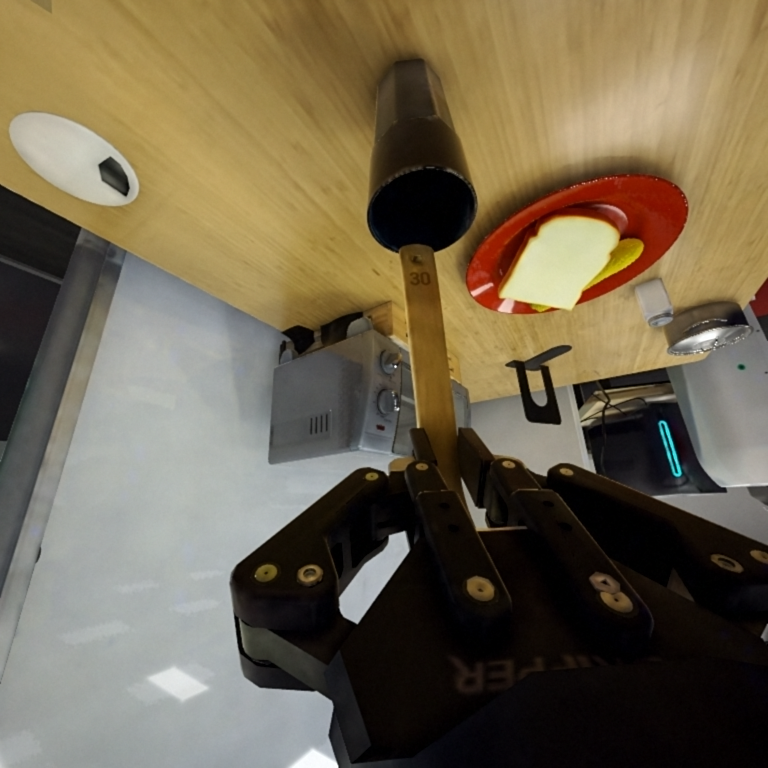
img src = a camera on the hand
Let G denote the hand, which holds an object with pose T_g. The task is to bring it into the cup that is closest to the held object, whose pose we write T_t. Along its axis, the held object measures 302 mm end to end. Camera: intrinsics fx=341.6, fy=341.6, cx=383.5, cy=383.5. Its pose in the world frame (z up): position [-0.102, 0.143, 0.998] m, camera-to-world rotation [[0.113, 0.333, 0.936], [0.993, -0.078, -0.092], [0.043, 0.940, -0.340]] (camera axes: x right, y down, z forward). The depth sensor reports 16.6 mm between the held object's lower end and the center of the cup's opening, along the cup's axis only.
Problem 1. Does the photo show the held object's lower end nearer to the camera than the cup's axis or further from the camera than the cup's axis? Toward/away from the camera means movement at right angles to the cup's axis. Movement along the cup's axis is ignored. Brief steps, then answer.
Leading end at [414, 248], cup at [421, 218]
Gap along the axis ≈ 16.6 mm
Pushed straight in, it lands at [413, 229]
Its miss has a component of 10.3 px further from the camera
Scale that way ≈ 1.07 px/mm
Offset = 10.3 / 1.07 = 9.6 mm
Final answer: further

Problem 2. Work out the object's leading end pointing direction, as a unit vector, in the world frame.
[0.13, -0.01, -0.99]

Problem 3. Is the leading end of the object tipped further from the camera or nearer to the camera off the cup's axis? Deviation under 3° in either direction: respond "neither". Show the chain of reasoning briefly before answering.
If it were straight, the object would be seen about 49° from end-on
It's seen about 41° from end-on
Its rear end leans 49 - 41 = 8° nearer to the camera, so its leading end points further from the camera
Final answer: further

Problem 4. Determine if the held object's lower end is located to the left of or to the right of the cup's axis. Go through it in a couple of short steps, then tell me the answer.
Leading end at [414, 248], cup at [421, 218]
Gap along the axis ≈ 16.6 mm
Pushed straight in, it lands at [413, 229]
Its miss has a component of 9.5 px to the left
Scale that way ≈ 1.41 px/mm
Offset = 9.5 / 1.41 = 6.7 mm
Final answer: left

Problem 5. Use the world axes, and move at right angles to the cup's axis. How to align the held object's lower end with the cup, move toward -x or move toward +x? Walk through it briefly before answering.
Move to the right ≈ 6.7 mm, along [-0.05, 1.00, 0.00]
Move further from the camera ≈ -9.6 mm, along [1.00, 0.05, 0.00]
x: 6.7 × -0.05 + -9.6 × 1.0 = -9.9 mm
Final answer: -x

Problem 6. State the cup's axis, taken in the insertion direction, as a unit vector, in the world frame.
[0.00, 0.00, -1.00]

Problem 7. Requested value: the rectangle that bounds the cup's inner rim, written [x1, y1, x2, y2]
[369, 169, 474, 254]

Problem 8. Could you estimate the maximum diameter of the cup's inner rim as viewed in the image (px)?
107

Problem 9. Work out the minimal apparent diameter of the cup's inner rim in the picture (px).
82

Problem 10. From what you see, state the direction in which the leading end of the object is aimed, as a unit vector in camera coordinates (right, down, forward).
[-0.04, -0.89, 0.46]
